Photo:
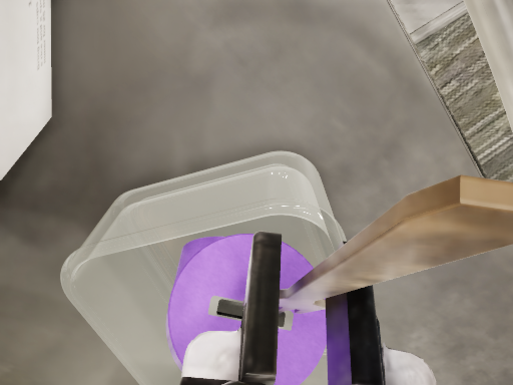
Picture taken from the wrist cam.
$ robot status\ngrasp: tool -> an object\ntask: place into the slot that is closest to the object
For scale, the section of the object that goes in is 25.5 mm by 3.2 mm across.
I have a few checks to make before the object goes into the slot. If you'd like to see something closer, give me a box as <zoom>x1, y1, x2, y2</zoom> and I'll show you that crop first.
<zoom>130, 125, 390, 385</zoom>
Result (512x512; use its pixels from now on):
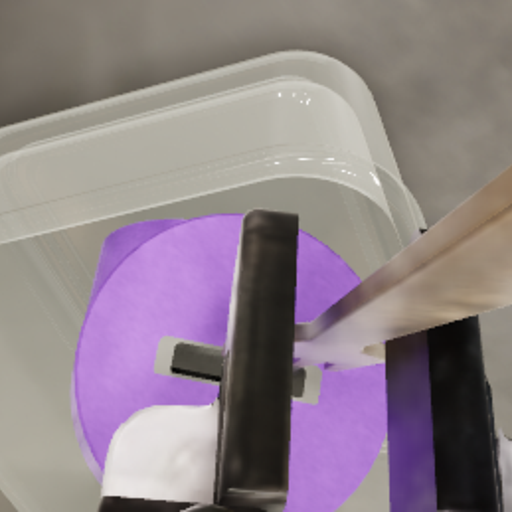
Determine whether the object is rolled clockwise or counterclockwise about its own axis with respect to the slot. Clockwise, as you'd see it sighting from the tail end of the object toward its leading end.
Counterclockwise
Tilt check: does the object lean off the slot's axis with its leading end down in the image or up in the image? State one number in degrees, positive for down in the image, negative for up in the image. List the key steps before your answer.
Leading end at [280, 357]
50 mm back along its center line: [321, 338]
If it were straight, that would be at [347, 318]
The difference has a component of 21.5 px down in the image
At about 6.25 px/mm, that's 21.5 / 6.25 = 3.4 mm
Its tail end leans asin(3.4 / 50) = 4° that way, so its leading end points up in the image
Final answer: -4
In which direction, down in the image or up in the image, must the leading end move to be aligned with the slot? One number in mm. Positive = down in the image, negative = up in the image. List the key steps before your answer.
Leading end at [280, 357], slot at [239, 369]
Gap along the axis ≈ 4.6 mm
Pushed straight in, it lands at [275, 359]
Its miss has a component of 10.9 px up in the image
Scale that way ≈ 4.8 px/mm
Offset = 10.9 / 4.8 = 2.3 mm
Final answer: 2.3
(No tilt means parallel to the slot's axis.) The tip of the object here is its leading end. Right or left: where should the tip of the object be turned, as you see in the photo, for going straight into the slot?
left
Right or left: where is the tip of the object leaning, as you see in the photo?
right
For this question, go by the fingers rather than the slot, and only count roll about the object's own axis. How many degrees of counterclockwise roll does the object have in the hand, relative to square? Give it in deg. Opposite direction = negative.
-1
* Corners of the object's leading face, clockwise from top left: [223, 342], [338, 357], [337, 372], [221, 356]
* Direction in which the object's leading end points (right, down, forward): [-0.10, 0.28, 0.96]
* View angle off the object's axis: 8 degrees
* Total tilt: 6 degrees
